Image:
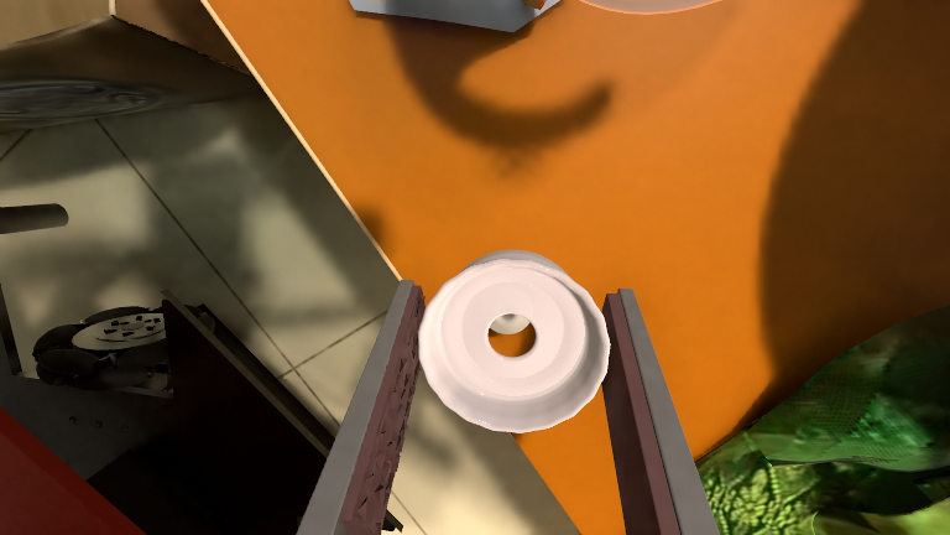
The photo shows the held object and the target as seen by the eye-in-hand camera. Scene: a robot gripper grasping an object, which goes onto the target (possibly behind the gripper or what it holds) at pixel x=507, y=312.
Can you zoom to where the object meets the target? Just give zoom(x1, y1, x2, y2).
zoom(370, 200, 600, 430)
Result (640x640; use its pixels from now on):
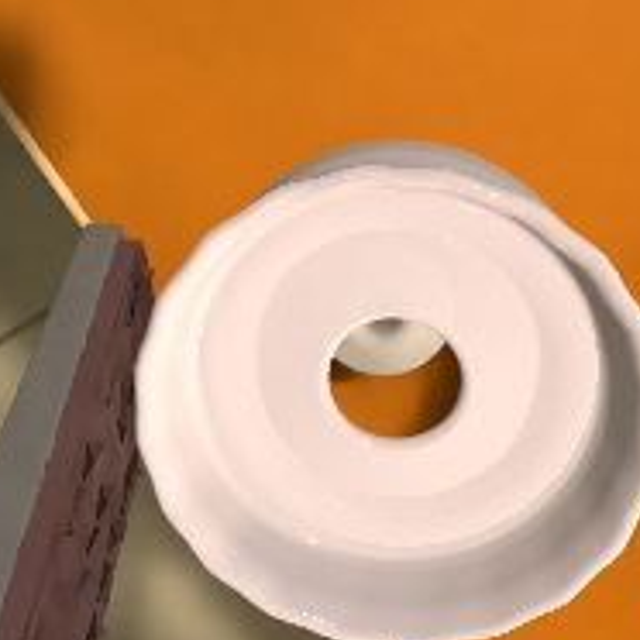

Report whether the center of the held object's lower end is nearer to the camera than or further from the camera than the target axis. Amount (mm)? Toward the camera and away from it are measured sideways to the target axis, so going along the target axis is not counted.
nearer, 2 mm

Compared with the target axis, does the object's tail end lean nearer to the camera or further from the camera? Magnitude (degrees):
further, 1 degree

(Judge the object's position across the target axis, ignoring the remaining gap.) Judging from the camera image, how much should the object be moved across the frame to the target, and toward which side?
2 mm toward the left

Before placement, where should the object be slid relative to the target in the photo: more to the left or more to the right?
It should be slid more to the left.
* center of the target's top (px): (381, 312)
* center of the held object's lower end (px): (396, 323)
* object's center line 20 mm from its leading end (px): (393, 409)
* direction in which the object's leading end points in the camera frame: [0.11, -0.27, 0.96]
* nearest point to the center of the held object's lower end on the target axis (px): (380, 339)
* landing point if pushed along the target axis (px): (396, 298)
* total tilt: 1 degree
